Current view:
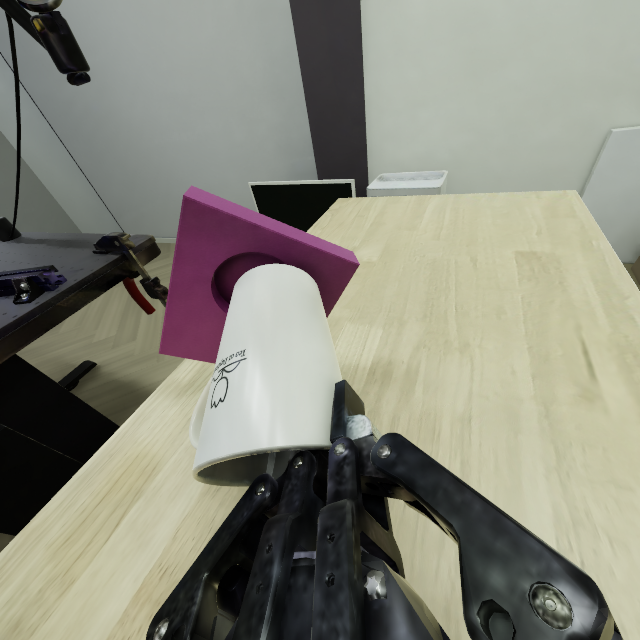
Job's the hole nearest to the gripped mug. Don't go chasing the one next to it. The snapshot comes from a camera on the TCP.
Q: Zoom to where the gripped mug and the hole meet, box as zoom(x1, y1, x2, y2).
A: zoom(120, 200, 450, 530)
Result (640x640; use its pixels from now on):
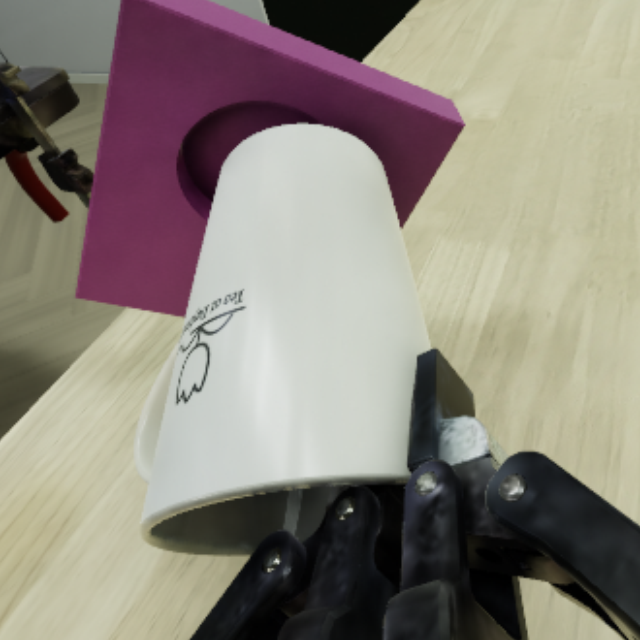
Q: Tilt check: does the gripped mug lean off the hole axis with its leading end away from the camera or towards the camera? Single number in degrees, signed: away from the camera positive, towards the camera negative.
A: -11
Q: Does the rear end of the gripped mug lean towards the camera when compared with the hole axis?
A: no
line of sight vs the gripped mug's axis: 46 deg
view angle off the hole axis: 34 deg
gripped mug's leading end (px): [306, 184]
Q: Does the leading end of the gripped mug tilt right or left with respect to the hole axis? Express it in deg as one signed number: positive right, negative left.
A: 1
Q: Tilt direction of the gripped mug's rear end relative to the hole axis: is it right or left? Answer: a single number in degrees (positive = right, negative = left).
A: -1
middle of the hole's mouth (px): [264, 177]
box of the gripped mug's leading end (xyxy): [223, 121, 384, 233]
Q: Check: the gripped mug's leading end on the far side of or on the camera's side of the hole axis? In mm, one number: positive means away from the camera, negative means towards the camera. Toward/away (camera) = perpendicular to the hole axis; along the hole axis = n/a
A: -3.9
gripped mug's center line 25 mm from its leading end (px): [306, 229]
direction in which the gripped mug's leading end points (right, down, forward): [-0.10, -0.78, 0.62]
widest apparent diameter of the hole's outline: 171 px
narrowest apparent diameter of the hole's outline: 138 px
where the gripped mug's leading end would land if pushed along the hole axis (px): [305, 171]
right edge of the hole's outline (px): [347, 180]
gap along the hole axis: 9.5 mm
